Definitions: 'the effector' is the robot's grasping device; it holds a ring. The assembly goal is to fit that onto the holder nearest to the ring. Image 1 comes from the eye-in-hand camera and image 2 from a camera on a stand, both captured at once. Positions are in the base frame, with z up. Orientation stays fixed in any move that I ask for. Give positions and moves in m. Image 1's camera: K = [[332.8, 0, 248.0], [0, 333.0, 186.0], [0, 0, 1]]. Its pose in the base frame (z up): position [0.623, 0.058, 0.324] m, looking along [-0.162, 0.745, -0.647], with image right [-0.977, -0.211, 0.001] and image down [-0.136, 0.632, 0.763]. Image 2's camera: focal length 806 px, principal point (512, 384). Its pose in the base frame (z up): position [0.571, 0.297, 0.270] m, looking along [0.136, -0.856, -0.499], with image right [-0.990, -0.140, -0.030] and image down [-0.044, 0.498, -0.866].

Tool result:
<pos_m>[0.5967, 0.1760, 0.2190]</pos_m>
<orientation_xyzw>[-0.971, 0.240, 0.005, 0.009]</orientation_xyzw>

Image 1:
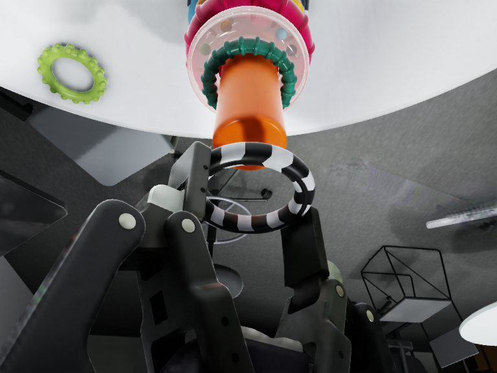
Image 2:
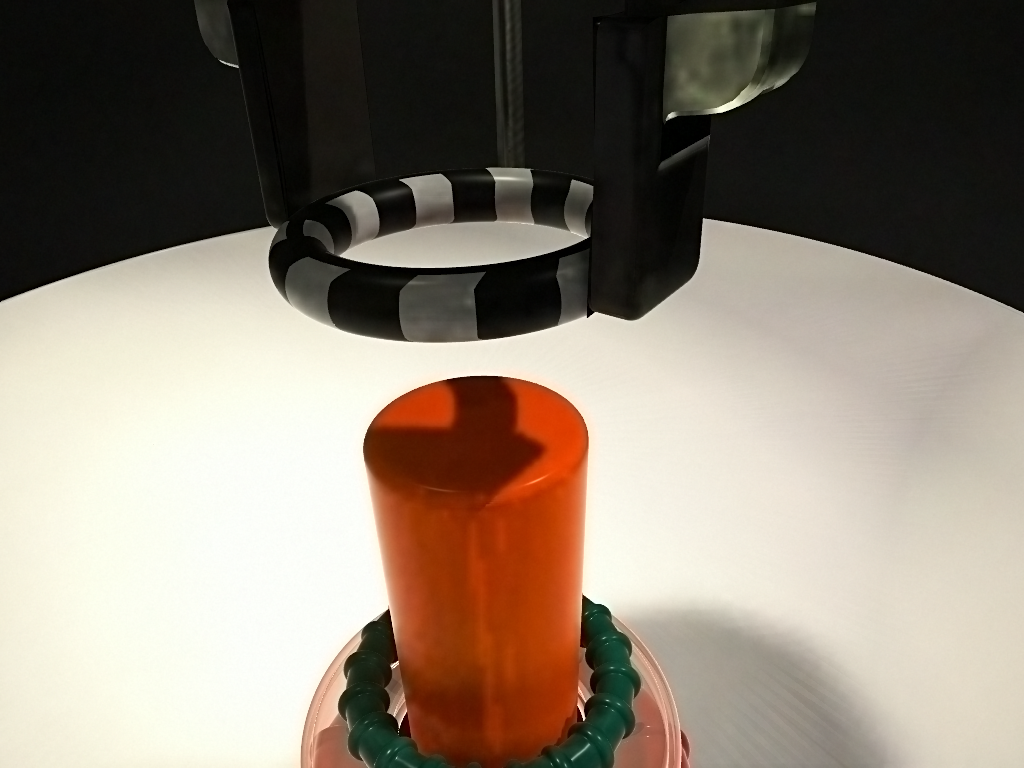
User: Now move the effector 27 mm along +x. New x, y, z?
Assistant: [0.6237, 0.1760, 0.2190]
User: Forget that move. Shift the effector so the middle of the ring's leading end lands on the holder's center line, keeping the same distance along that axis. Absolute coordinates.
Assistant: [0.5961, 0.1781, 0.2190]
